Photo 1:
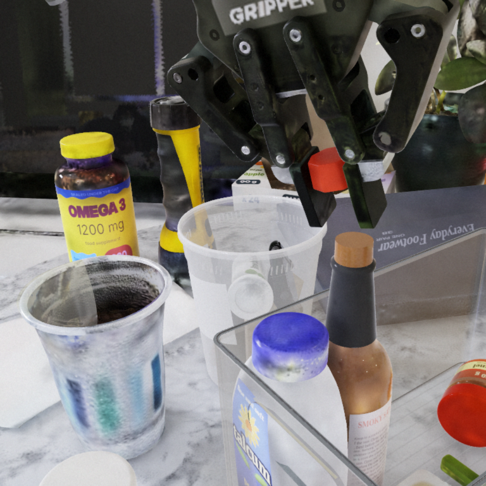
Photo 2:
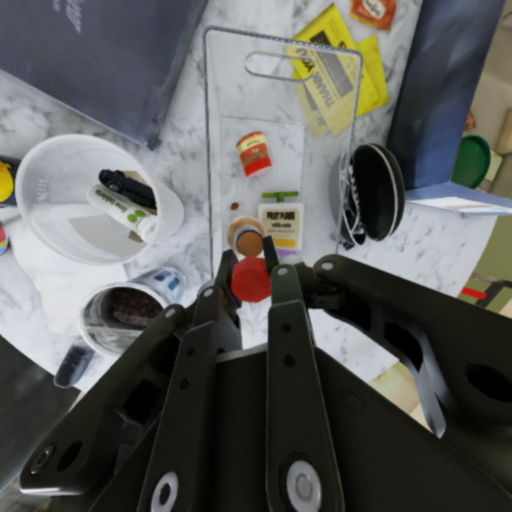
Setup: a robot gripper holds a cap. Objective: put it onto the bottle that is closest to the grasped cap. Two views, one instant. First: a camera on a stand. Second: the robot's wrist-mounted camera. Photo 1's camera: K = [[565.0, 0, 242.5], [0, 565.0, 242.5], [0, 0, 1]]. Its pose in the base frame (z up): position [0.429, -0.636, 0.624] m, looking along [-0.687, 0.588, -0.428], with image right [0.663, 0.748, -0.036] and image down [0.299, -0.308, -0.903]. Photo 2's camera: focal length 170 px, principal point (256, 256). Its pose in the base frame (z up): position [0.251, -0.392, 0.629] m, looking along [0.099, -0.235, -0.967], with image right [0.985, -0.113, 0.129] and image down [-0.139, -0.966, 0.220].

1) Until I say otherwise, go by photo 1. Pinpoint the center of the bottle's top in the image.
(354, 239)
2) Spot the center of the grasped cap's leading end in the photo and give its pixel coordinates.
(337, 181)
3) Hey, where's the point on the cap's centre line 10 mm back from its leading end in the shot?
(332, 162)
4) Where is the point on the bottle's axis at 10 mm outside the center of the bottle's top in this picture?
(355, 222)
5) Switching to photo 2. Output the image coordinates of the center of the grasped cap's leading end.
(253, 273)
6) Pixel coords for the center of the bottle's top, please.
(251, 245)
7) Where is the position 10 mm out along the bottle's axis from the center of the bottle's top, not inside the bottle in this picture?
(252, 247)
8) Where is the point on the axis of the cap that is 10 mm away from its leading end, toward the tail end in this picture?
(252, 283)
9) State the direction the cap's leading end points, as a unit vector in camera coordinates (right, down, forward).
[0.01, -0.44, 0.90]
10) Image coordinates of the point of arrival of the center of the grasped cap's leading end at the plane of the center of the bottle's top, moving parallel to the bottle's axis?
(248, 259)
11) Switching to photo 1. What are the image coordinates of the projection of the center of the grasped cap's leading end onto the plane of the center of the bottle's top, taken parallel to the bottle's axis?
(335, 244)
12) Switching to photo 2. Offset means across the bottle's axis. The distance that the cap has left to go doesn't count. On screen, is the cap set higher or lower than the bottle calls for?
lower
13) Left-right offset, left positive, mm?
2.4 mm
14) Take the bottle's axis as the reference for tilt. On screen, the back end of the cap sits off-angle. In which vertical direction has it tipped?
Down
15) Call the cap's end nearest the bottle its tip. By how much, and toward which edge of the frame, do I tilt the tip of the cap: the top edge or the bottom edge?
14° toward the bottom edge
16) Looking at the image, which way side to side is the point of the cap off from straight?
Right
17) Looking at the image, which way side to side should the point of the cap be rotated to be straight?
Left
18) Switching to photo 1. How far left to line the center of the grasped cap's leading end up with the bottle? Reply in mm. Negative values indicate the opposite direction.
-9.9
